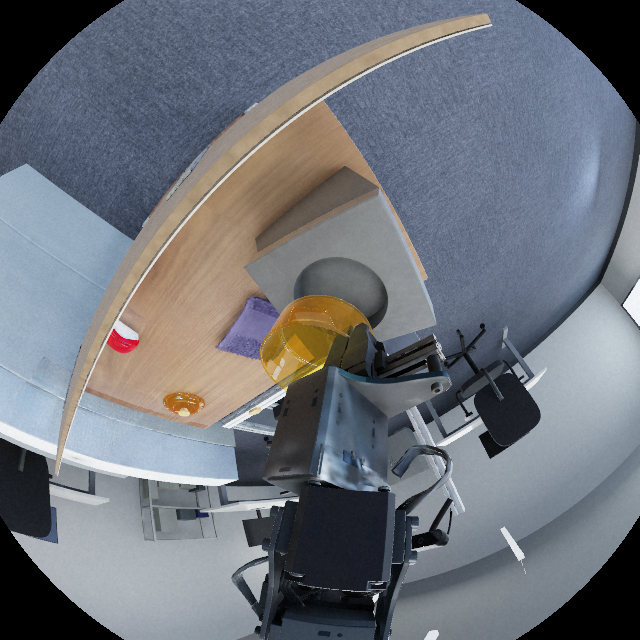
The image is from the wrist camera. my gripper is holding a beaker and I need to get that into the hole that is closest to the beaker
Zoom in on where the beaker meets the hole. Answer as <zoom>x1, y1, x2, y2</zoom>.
<zoom>240, 230, 420, 410</zoom>
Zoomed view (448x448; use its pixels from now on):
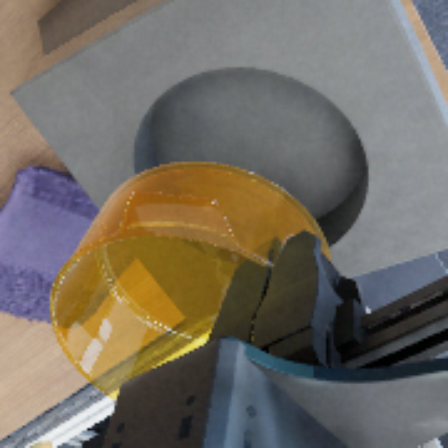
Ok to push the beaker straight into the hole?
Not yet. Shift the beaker 3.9 mm right and 18.4 mm closer to the camera. Then guide it straight in.
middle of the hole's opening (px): [248, 176]
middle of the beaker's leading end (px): [211, 261]
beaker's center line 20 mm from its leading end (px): [198, 302]
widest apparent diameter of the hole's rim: 238 px
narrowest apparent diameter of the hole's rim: 194 px
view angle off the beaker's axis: 42 degrees
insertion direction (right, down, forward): [0.21, -0.62, 0.76]
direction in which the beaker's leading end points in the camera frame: [0.21, -0.59, 0.78]
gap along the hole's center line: 26.8 mm
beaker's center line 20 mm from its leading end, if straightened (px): [198, 304]
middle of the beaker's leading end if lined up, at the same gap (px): [235, 224]
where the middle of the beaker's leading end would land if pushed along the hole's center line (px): [226, 213]
